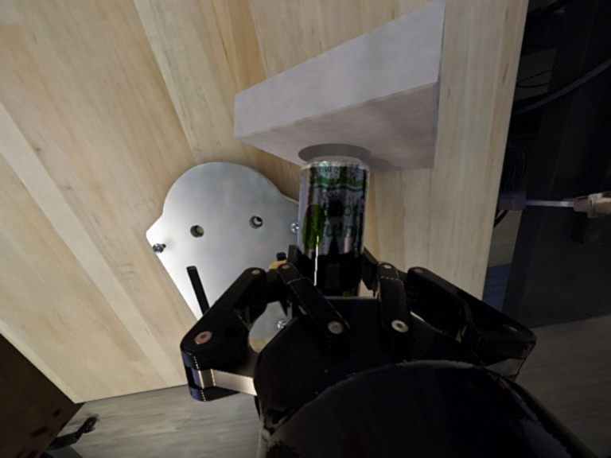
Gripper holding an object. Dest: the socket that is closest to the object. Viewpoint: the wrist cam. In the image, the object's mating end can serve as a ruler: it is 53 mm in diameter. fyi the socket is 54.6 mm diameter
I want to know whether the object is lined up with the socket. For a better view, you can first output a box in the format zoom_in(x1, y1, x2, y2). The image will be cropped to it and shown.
zoom_in(210, 130, 460, 380)
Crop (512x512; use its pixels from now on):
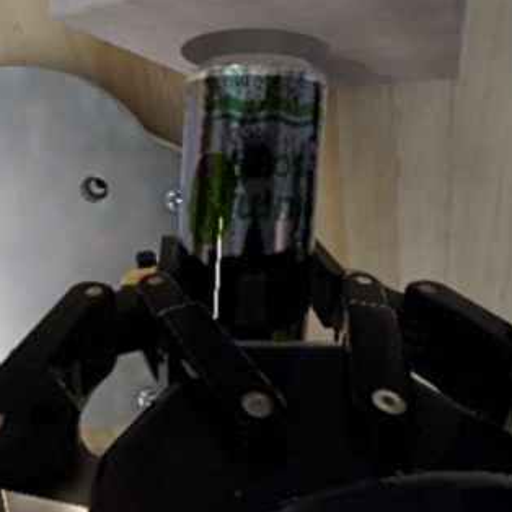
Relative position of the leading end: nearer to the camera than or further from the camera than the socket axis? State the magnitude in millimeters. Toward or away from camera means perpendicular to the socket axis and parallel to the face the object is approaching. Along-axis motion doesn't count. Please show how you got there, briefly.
Leading end at [255, 69], socket at [254, 55]
Gap along the axis ≈ 3.7 mm
Pushed straight in, it lands at [256, 59]
Its miss has a component of 3.5 px further from the camera
Scale that way ≈ 0.79 px/mm
Offset = 3.5 / 0.79 = 4.4 mm
=> 4.4 mm further
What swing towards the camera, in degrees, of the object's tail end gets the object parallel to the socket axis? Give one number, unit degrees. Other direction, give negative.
+1
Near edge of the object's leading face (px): [257, 51]
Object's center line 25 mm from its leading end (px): [251, 135]
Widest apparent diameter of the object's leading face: 123 px
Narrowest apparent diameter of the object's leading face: 30 px
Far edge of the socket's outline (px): [253, 74]
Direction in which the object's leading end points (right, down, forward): [0.05, -0.99, -0.10]
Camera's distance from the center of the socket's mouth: 15.6 cm
